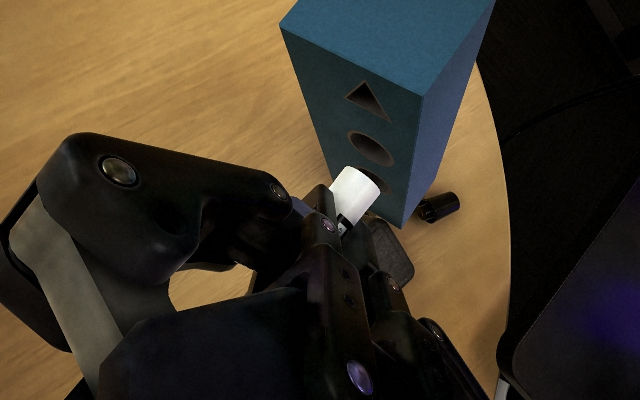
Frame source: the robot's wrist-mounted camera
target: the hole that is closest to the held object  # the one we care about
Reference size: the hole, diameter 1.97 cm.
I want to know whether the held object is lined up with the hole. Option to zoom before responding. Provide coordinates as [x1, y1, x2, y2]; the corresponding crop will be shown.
[310, 90, 440, 220]
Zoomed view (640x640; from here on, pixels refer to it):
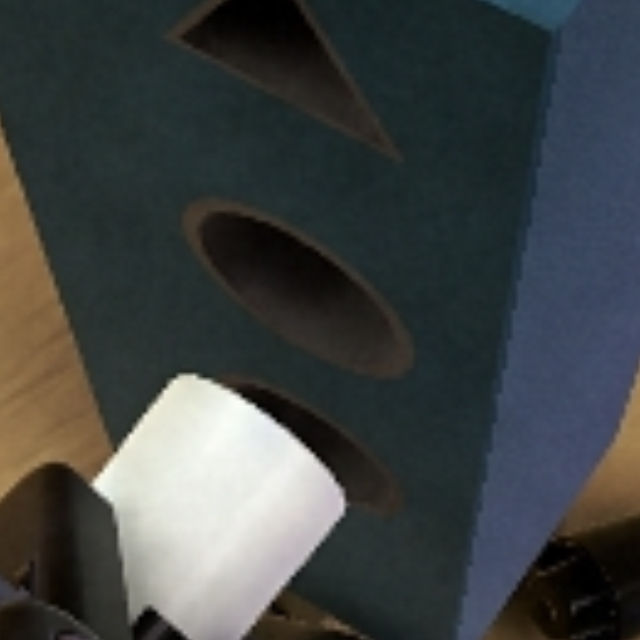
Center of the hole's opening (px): (296, 290)
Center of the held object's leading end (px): (261, 442)
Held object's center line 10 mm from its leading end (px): (188, 533)
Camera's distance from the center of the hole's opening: 16.0 cm
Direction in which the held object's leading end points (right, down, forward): [0.62, -0.77, 0.13]
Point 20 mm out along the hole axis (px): (159, 480)
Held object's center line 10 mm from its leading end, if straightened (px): (194, 536)
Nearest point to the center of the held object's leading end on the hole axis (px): (220, 395)
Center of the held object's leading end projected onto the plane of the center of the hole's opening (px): (334, 339)

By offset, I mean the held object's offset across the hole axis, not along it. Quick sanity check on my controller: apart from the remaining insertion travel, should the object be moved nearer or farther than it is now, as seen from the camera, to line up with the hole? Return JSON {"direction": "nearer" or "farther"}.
{"direction": "nearer"}

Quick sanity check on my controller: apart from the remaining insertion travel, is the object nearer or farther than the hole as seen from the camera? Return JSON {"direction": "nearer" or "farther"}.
{"direction": "farther"}
